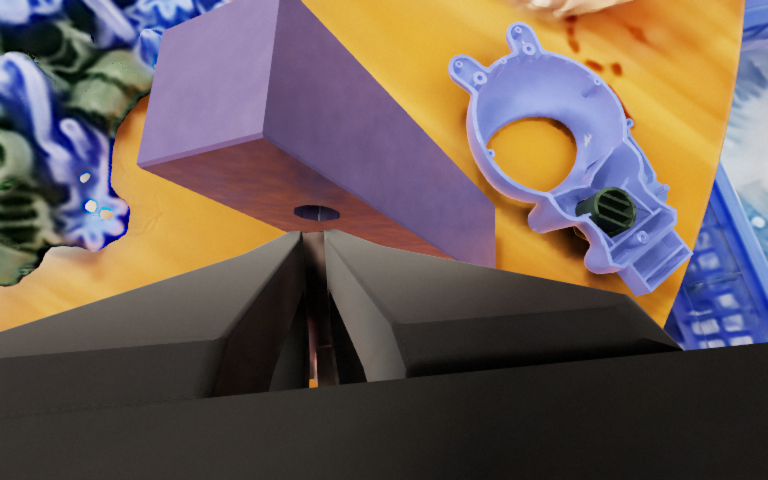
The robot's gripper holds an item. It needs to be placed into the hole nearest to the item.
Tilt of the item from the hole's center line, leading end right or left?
left
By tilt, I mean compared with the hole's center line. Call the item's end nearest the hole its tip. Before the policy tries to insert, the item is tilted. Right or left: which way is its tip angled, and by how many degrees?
Left, 8.8 degrees
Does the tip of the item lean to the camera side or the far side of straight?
It leans to the camera side, by 17.8°.
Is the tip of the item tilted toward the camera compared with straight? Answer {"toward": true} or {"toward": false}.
{"toward": true}
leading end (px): [313, 232]
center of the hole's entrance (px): [316, 213]
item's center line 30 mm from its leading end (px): [322, 372]
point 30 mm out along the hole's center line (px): [303, 357]
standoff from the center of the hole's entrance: 4.2 mm
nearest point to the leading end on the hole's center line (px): [314, 232]
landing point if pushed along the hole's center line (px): [315, 213]
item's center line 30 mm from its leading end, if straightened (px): [299, 379]
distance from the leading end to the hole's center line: 0.4 mm
